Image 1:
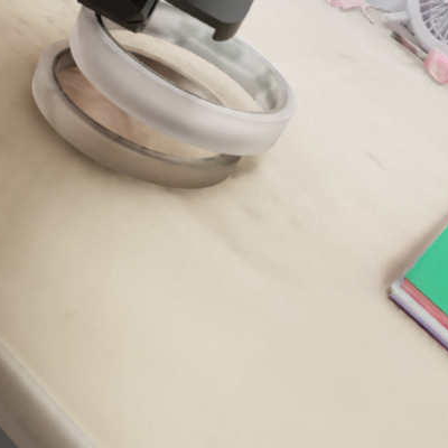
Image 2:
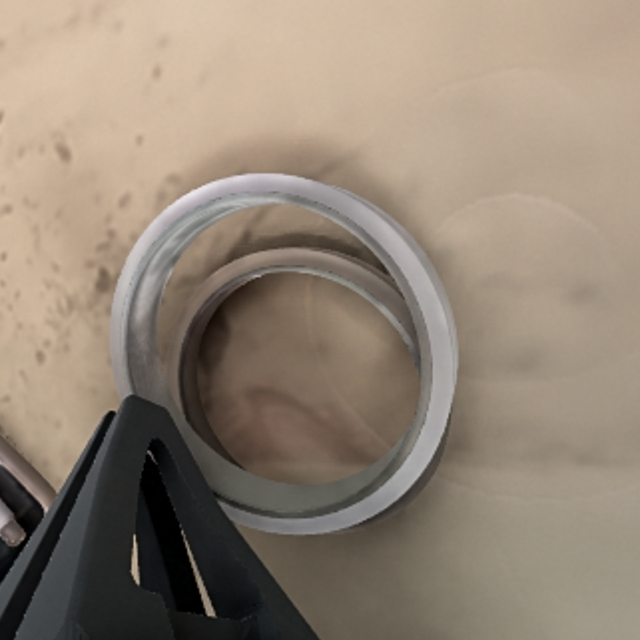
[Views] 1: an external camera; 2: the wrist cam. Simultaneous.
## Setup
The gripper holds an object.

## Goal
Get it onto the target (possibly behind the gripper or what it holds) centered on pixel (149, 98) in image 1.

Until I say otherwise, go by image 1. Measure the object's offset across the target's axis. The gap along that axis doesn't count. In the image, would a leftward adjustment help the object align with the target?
Yes
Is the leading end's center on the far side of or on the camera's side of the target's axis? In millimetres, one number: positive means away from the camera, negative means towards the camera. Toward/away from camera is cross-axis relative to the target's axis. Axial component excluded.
12.9
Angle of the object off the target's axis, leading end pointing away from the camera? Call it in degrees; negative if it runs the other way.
-1
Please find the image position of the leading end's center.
(180, 84)
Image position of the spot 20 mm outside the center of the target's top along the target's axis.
(168, 55)
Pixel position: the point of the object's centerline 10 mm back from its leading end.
(190, 64)
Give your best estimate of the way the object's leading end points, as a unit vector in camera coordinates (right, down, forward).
[-0.47, 0.71, 0.53]
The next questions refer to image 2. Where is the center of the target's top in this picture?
(288, 396)
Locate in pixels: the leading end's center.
(276, 348)
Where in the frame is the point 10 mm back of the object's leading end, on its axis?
(262, 356)
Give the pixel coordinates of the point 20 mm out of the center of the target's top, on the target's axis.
(263, 418)
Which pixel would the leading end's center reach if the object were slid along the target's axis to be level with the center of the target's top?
(283, 344)
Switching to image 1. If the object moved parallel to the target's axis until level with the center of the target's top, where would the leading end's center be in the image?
(175, 96)
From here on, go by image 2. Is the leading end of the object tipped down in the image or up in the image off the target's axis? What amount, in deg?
1° down
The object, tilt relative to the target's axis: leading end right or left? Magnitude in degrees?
0°
